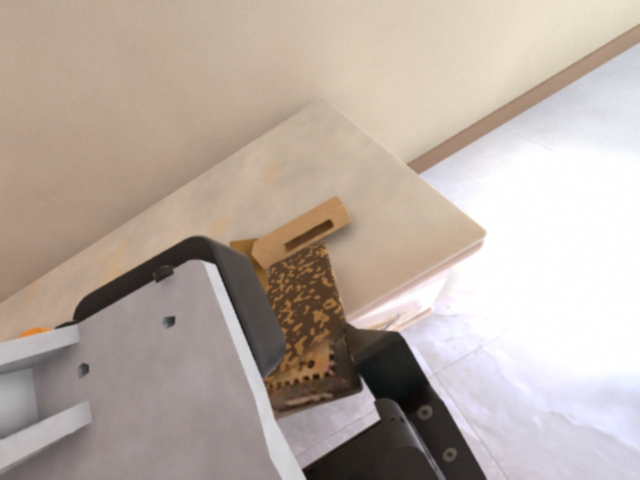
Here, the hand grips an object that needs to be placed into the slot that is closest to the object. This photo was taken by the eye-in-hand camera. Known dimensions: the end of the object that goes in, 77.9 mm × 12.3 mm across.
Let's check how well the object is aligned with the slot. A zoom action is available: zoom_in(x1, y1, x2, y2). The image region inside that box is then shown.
zoom_in(170, 180, 470, 480)
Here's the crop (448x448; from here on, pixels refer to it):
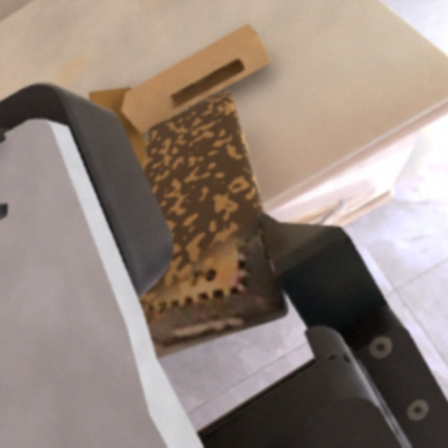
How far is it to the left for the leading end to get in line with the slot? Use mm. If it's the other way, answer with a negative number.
-16.6
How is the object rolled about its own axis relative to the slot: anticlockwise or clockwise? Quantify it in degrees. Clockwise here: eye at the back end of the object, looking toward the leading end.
Clockwise, 0.8°
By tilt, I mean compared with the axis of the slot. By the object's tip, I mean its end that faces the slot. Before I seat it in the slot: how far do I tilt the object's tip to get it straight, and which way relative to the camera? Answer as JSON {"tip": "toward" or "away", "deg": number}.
{"tip": "away", "deg": 5.7}
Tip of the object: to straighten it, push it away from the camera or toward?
Away
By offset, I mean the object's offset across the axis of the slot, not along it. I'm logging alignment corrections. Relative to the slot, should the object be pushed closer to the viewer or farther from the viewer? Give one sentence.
It should be pushed closer to the viewer.
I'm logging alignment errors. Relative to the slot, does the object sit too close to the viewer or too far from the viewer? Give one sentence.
It sits too far from the viewer.
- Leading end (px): [190, 112]
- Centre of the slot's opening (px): [204, 84]
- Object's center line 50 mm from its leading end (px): [192, 155]
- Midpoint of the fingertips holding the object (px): [190, 273]
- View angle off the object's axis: 36.9°
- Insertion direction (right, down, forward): [-0.17, -0.44, 0.88]
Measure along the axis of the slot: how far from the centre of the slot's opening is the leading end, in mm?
Hard to tell from this far: roughly 8 to 38 mm. A closer look would help.
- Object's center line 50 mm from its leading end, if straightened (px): [195, 149]
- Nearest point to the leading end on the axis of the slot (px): [208, 99]
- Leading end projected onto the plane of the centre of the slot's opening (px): [188, 96]
